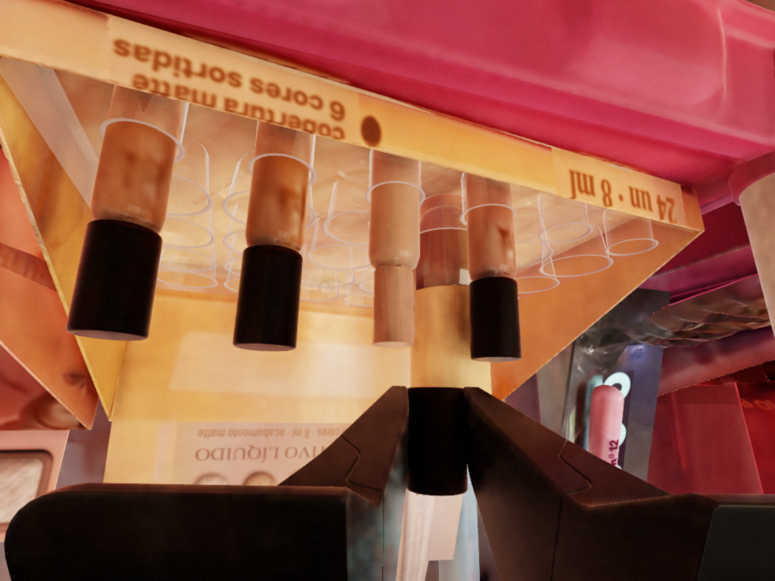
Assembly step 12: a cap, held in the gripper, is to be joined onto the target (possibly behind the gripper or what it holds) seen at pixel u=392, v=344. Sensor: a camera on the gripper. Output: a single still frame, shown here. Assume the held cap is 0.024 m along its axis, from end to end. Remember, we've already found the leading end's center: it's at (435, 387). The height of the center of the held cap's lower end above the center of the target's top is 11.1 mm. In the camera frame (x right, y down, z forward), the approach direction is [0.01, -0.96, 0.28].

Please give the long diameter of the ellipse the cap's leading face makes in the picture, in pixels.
58

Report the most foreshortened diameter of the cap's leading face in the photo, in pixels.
2

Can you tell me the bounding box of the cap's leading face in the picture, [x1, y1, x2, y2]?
[406, 386, 464, 388]

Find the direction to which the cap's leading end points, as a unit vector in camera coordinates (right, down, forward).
[0.01, -0.96, 0.27]

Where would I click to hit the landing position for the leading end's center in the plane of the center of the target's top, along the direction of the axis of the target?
(434, 344)

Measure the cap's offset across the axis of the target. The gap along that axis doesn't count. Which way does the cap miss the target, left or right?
right

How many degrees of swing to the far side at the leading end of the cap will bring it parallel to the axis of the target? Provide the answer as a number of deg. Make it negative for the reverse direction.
+1

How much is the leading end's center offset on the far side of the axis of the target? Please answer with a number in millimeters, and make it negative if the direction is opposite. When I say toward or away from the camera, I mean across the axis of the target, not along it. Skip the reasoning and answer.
-1.1
